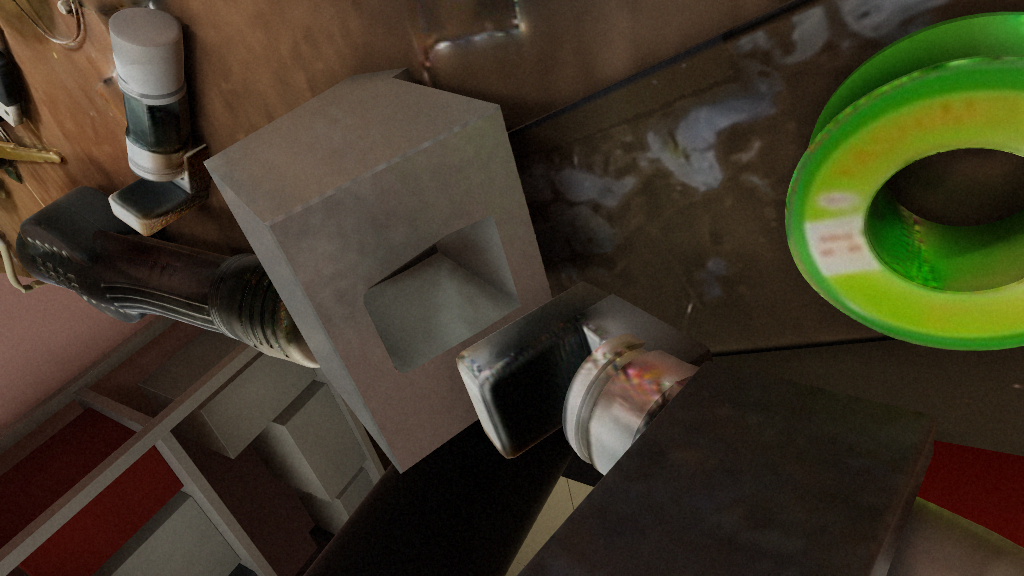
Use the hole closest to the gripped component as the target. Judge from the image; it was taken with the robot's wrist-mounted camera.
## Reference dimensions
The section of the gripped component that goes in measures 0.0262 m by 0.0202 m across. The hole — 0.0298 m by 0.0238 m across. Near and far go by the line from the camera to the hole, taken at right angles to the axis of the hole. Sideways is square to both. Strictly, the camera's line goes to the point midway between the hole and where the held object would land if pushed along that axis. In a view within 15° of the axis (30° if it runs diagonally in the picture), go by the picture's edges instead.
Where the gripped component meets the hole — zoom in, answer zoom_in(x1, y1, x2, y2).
zoom_in(260, 30, 700, 470)
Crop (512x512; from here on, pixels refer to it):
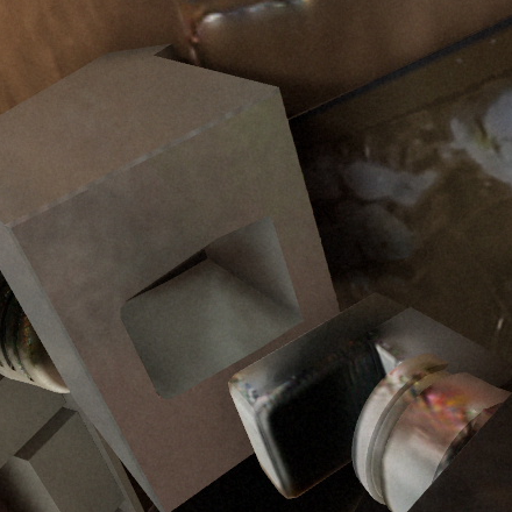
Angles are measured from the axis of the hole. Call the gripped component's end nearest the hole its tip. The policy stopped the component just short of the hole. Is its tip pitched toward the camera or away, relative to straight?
Its tip is pitched away from the camera.
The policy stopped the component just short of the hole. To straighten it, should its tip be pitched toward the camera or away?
Its tip should be pitched toward the camera.
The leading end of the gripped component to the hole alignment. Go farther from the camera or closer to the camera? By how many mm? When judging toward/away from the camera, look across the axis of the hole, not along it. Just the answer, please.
closer, 3.3 mm
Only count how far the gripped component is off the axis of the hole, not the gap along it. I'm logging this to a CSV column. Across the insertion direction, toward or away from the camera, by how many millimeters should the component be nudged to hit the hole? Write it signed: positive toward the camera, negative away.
3.3
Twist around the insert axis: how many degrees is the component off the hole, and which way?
2°, clockwise
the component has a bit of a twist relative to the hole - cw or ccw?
cw
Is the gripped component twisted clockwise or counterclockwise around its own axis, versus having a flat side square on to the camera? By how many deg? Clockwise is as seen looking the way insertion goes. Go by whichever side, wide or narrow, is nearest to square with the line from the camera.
clockwise, 28 degrees
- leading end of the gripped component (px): (314, 380)
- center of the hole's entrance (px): (216, 310)
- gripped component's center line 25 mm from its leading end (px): (424, 463)
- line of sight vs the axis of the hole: 37 degrees
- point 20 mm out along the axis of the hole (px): (282, 359)
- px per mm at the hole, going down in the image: 6.0
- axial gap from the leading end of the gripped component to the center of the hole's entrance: 24.6 mm
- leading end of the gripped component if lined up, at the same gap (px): (300, 372)
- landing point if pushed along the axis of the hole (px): (230, 318)
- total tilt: 6 degrees
